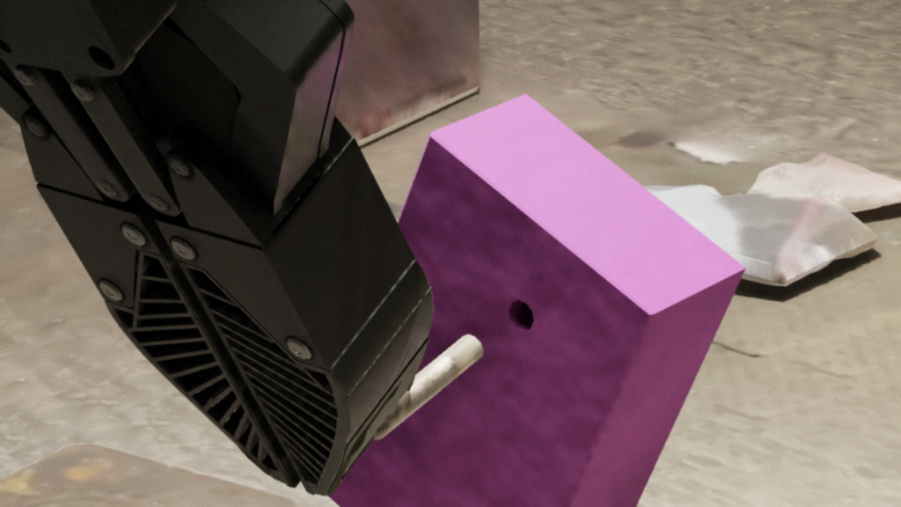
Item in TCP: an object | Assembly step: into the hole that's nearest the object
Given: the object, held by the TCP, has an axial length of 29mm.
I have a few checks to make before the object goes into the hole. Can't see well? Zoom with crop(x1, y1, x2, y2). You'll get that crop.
crop(320, 230, 550, 460)
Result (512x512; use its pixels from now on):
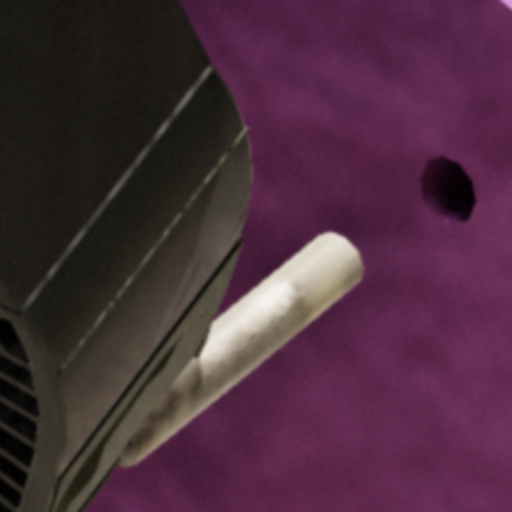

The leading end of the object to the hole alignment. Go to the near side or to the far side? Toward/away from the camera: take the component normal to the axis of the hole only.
far side

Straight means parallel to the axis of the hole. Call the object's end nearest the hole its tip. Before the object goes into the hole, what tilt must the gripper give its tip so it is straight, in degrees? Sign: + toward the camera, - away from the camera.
-5°

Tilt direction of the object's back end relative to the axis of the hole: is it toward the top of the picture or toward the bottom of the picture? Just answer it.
down

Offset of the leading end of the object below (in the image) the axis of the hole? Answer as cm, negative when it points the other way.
0.12

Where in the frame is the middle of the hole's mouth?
(447,190)

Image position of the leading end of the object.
(339,258)

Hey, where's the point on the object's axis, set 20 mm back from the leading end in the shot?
(185,382)

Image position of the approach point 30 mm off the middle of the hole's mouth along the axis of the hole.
(208,304)

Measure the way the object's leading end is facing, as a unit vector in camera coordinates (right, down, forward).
[0.61, -0.47, 0.63]

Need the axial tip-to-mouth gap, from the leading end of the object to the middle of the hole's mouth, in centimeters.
1.66 cm

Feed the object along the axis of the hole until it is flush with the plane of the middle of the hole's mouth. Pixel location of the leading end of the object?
(470,196)
